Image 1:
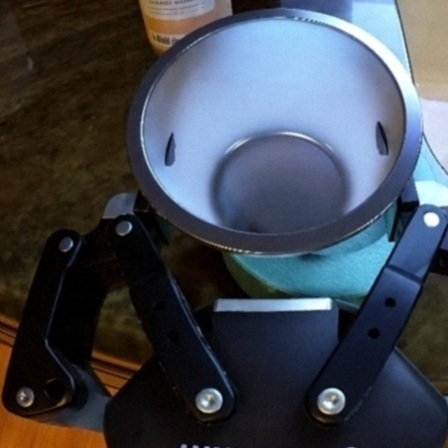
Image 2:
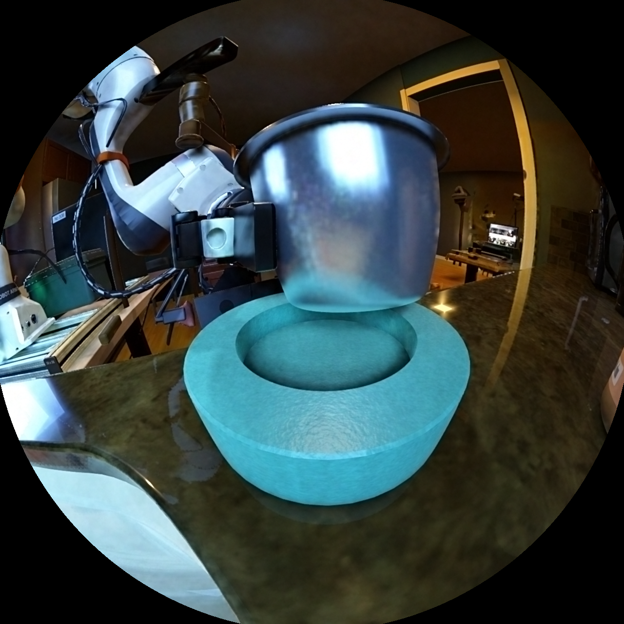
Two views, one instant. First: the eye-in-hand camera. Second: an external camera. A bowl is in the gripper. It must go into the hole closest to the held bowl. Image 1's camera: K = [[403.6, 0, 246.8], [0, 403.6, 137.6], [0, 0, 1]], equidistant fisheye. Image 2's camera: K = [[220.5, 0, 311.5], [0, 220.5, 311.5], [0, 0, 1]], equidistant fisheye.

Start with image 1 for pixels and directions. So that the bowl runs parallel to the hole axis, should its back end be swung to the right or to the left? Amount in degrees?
1° right
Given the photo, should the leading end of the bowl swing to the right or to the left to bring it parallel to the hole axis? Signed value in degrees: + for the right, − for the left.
-1
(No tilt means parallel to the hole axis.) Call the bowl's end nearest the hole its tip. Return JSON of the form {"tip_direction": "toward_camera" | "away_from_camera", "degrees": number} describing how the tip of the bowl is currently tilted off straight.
{"tip_direction": "away_from_camera", "degrees": 10}
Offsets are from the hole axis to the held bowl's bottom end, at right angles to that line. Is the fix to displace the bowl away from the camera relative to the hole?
Yes
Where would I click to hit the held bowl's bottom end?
(279, 189)
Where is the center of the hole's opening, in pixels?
(327, 186)
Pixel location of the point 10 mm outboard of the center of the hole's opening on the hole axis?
(329, 172)
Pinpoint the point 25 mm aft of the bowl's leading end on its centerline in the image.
(276, 159)
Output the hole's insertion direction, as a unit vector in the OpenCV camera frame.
[0.08, 0.68, 0.73]
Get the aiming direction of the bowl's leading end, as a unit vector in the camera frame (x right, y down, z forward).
[0.11, 0.54, 0.83]
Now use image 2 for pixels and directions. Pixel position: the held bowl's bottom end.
(357, 296)
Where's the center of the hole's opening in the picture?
(326, 328)
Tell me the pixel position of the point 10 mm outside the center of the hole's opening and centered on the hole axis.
(325, 303)
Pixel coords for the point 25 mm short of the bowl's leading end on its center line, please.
(352, 237)
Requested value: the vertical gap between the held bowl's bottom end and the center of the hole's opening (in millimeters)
6.6
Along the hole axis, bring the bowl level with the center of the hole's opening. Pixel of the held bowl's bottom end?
(357, 310)
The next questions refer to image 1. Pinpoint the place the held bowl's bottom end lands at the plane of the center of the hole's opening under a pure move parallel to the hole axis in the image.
(279, 197)
